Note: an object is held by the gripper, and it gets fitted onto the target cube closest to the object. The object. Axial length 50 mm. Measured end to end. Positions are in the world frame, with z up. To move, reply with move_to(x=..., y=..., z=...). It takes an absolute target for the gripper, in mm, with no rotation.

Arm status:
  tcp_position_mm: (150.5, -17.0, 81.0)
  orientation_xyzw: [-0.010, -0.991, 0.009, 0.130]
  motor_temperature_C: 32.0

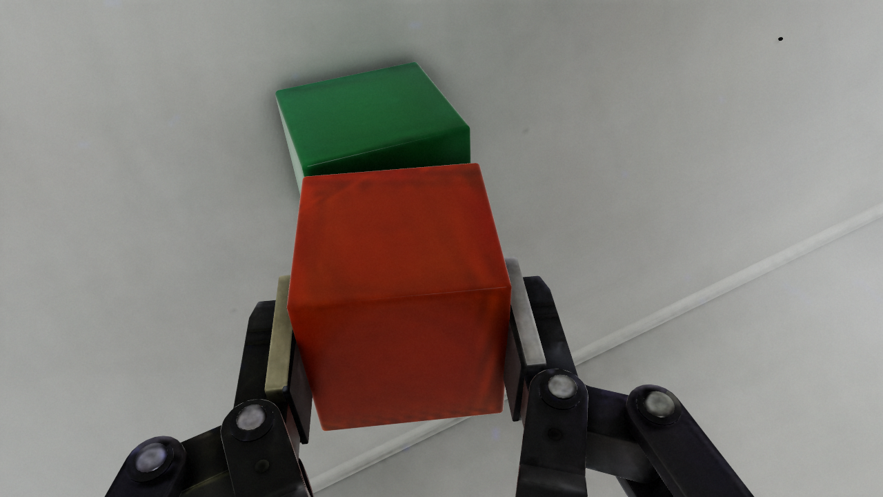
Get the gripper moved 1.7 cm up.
move_to(x=150.5, y=-17.0, z=98.0)
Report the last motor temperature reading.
32.0 C
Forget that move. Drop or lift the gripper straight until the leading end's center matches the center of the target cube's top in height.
move_to(x=150.5, y=-17.0, z=73.6)
